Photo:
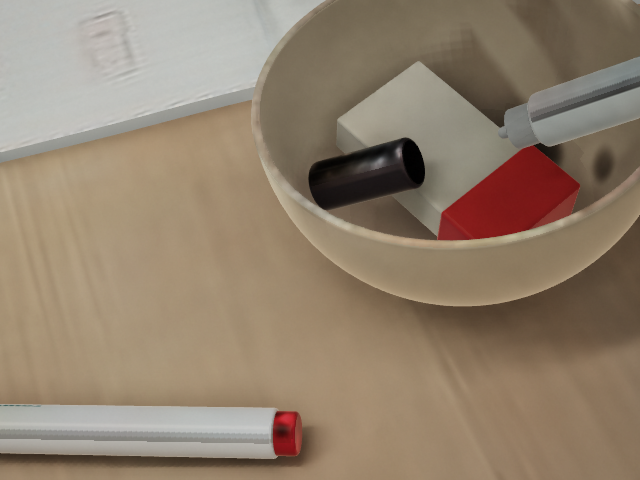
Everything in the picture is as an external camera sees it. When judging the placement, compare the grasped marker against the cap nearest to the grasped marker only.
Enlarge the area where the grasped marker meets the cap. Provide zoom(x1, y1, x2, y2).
zoom(300, 0, 640, 340)
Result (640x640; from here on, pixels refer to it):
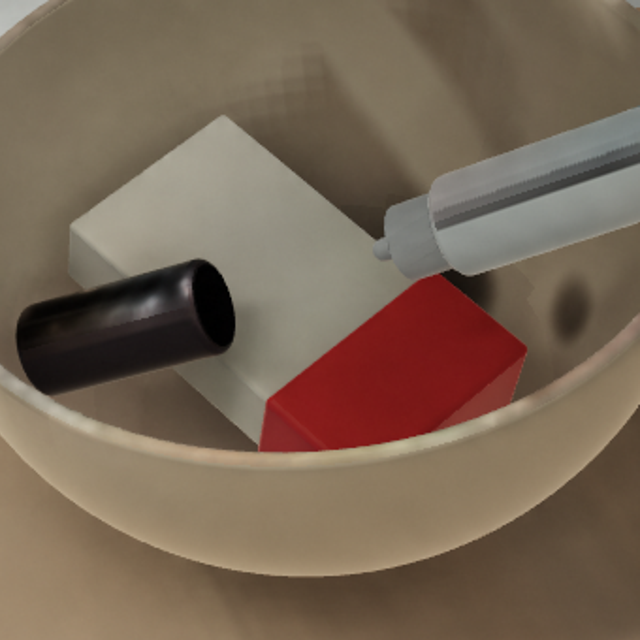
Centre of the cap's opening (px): (214, 305)
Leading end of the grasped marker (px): (374, 253)
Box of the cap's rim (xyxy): [194, 263, 234, 346]
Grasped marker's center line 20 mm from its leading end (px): (495, 212)
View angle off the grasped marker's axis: 63°
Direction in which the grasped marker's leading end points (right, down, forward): [-0.77, 0.24, 0.59]
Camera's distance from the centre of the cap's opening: 35.9 cm
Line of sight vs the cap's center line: 66°
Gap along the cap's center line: 24.8 mm
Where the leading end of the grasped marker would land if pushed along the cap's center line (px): (224, 293)
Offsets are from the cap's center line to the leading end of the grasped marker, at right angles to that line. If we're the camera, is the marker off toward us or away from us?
away from us
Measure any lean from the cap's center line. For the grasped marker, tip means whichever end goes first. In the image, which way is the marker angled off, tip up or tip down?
Tip down
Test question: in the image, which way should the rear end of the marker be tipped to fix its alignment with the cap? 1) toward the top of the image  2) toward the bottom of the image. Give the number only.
2
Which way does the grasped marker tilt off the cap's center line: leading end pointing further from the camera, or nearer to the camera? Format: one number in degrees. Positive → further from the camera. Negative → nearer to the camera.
7
